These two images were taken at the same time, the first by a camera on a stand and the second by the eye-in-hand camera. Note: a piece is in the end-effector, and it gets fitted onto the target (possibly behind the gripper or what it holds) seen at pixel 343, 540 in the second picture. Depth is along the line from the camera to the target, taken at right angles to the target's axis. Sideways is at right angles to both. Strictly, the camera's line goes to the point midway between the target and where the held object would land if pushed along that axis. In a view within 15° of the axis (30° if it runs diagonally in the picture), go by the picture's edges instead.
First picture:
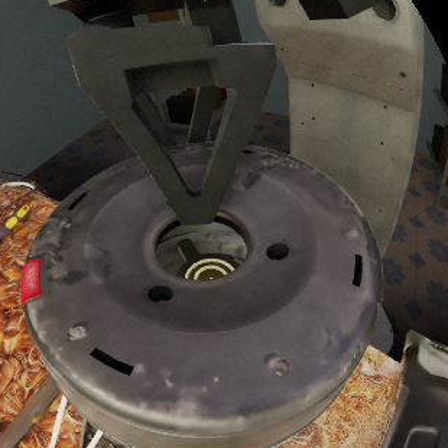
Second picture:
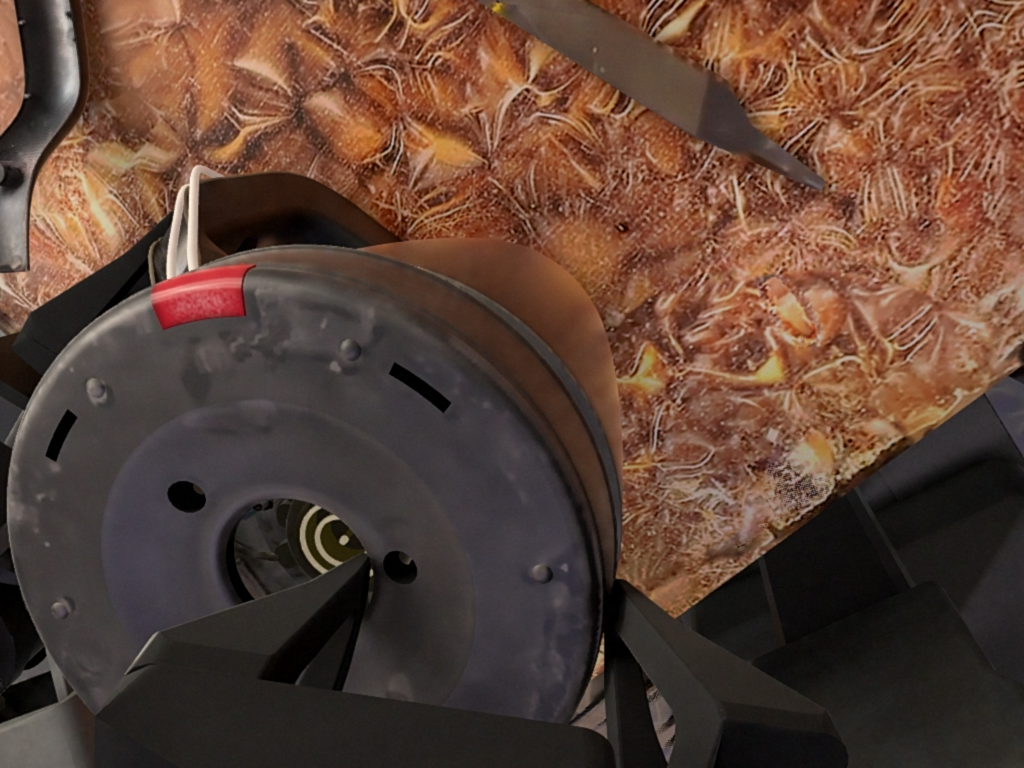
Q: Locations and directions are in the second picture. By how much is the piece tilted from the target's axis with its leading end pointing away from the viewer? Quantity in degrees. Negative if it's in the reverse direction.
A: 0

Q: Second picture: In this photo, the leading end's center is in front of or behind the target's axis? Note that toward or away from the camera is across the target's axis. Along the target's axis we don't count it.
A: in front

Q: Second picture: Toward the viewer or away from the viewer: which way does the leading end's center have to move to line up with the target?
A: away

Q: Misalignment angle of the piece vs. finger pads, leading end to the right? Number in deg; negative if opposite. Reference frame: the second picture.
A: 9

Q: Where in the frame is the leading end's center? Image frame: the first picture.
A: x=202, y=279

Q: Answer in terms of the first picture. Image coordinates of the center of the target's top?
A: x=211, y=280

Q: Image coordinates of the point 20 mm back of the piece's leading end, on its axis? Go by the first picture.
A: x=201, y=245

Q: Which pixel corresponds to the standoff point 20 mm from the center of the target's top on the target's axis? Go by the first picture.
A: x=211, y=247

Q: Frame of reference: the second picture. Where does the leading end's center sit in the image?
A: x=332, y=530

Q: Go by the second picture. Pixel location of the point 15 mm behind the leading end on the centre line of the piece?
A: x=308, y=558

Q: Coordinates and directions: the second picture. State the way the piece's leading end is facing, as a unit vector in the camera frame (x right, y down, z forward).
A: [0.17, -0.28, 0.94]

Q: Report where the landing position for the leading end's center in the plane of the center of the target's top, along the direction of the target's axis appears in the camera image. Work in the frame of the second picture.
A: x=336, y=525

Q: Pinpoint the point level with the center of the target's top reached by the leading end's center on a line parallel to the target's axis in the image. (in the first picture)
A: x=202, y=284
